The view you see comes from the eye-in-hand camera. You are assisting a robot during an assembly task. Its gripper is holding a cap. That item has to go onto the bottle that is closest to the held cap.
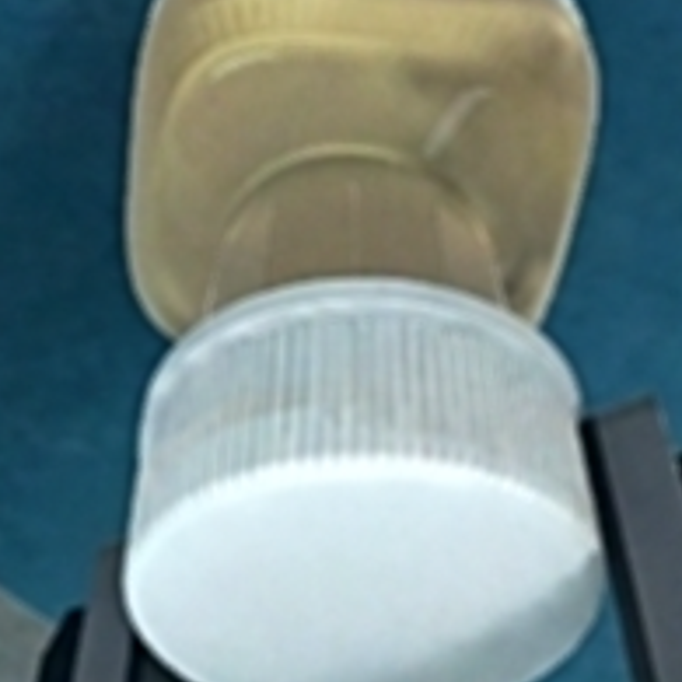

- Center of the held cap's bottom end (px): (362, 443)
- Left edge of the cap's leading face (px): (142, 441)
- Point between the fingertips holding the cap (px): (410, 586)
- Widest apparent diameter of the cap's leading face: 439 px
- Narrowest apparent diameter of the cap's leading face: 293 px
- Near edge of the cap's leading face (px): (360, 274)
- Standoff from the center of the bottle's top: 11.9 mm
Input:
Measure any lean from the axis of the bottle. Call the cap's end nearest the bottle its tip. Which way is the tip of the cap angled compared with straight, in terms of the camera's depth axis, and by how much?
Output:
Toward the camera, 4°
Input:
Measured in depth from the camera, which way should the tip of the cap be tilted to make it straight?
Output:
Away from the camera
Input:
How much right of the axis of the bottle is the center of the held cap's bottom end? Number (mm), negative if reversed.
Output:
0.4
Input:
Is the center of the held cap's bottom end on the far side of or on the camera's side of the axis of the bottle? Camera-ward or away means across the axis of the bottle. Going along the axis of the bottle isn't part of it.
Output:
Camera's side
